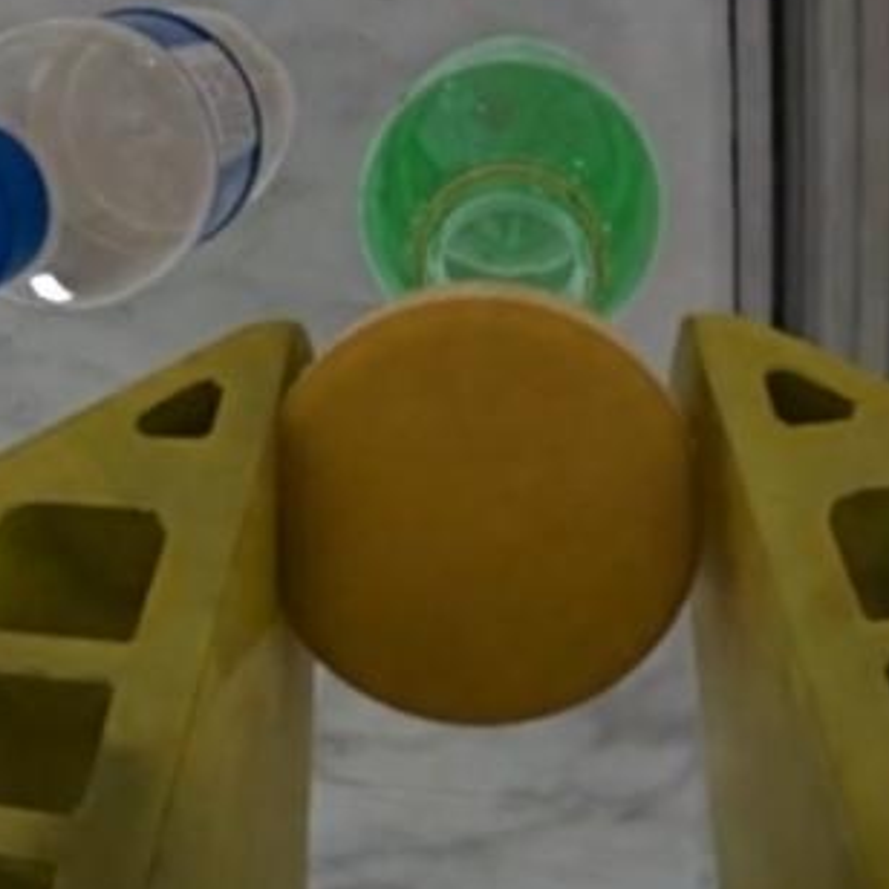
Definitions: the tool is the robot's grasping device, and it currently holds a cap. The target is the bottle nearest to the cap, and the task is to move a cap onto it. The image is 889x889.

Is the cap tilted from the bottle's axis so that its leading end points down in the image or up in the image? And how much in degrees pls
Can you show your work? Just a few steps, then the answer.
Leading end at [482, 483]
10 mm back along its center line: [479, 516]
If it were straight, that would be at [477, 543]
The difference has a component of 25.9 px up in the image
At about 13.43 px/mm, that's 25.9 / 13.43 = 1.9 mm
Its back end leans asin(1.9 / 10) = 11° that way, so its leading end points down in the image
Answer: Down, 11°

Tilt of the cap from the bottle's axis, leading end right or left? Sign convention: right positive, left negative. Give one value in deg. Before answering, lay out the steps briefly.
Leading end at [482, 483]
10 mm back along its center line: [479, 516]
If it were straight, that would be at [477, 543]
The difference has a component of 1.5 px right
At about 15.34 px/mm, that's 1.5 / 15.34 = 0.1 mm
Its back end leans asin(0.1 / 10) = 1° that way, so its leading end points left
Answer: -1

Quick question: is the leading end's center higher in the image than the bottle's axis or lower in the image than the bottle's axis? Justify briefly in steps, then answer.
Leading end at [482, 483], bottle at [509, 282]
Gap along the axis ≈ 89.4 mm
Pushed straight on, it lands at [499, 232]
Its miss has a component of 49.3 px up in the image
Scale that way ≈ 6.67 px/mm
Offset = 49.3 / 6.67 = 7.4 mm
Answer: Higher

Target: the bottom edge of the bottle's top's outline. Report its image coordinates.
[509, 363]

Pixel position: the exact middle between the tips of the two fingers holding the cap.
[477, 357]

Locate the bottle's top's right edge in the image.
[595, 281]

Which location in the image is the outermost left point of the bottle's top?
[423, 281]

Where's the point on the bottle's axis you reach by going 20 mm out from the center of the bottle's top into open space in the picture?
[507, 319]
